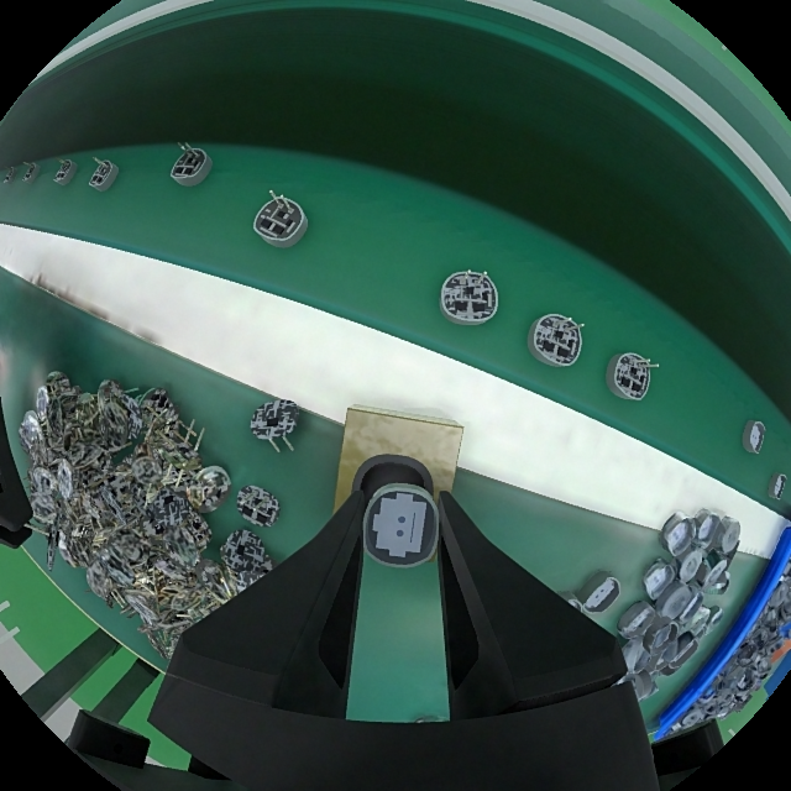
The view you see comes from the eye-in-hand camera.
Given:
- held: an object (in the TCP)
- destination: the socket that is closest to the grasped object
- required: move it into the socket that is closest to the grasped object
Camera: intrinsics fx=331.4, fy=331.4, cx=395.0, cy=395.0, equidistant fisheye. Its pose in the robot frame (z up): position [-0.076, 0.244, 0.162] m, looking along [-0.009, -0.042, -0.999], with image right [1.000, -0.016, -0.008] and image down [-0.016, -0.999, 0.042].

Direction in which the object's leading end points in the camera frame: [0.02, 0.10, 0.99]
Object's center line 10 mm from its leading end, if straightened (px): [401, 533]

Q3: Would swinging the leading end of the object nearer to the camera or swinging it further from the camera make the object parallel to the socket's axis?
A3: Nearer
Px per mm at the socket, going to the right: 2.3

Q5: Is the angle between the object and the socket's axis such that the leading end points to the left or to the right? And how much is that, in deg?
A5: Right, 1 degree
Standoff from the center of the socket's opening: 24 mm

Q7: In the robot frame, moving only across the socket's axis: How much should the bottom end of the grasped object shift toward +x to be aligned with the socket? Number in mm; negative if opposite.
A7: -4

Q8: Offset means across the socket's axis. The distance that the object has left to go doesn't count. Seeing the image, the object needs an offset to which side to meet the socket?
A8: The left

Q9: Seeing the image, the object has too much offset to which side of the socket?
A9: The right
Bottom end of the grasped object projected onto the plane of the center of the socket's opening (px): [400, 498]

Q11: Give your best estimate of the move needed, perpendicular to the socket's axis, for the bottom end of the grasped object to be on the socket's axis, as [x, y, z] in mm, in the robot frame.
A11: [-3.8, 0.1, 0.0]
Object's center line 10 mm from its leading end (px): [400, 529]
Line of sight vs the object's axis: 16 degrees

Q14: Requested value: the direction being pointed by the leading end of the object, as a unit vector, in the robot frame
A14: [0.01, -0.14, -0.99]
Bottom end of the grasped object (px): [401, 521]
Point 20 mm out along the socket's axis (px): [390, 517]
